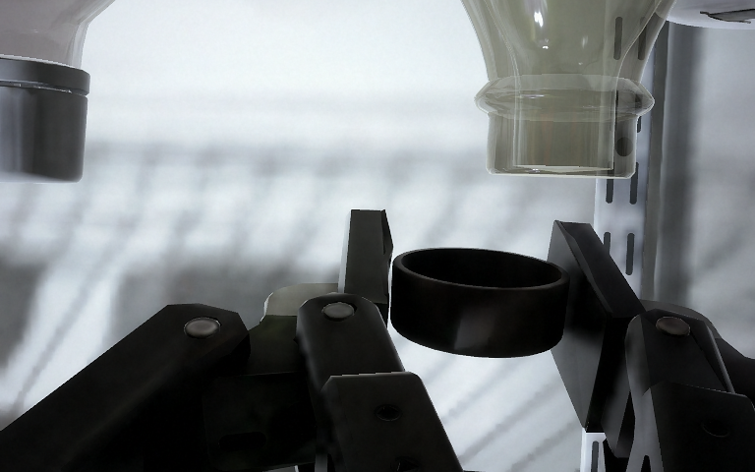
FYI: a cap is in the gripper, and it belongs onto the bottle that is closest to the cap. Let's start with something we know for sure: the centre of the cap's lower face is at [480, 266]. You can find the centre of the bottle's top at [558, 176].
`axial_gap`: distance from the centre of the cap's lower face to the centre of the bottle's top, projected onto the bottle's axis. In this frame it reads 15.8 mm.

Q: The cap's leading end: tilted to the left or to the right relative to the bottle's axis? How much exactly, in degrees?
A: right, 3°
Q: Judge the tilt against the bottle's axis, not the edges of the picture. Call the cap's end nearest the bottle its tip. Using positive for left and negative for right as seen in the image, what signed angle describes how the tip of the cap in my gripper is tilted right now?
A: -3°
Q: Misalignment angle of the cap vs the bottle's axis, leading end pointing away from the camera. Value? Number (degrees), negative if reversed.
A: -8
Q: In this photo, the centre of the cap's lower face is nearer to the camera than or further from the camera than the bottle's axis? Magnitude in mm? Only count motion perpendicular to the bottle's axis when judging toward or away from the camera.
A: Hard to tell from this view: somewhere between 10.0 mm nearer and 6.0 mm further. A closer look or another angle would help.
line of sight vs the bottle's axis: 89°
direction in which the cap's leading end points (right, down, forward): [0.06, -0.98, -0.20]
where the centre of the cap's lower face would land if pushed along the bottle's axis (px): [484, 173]
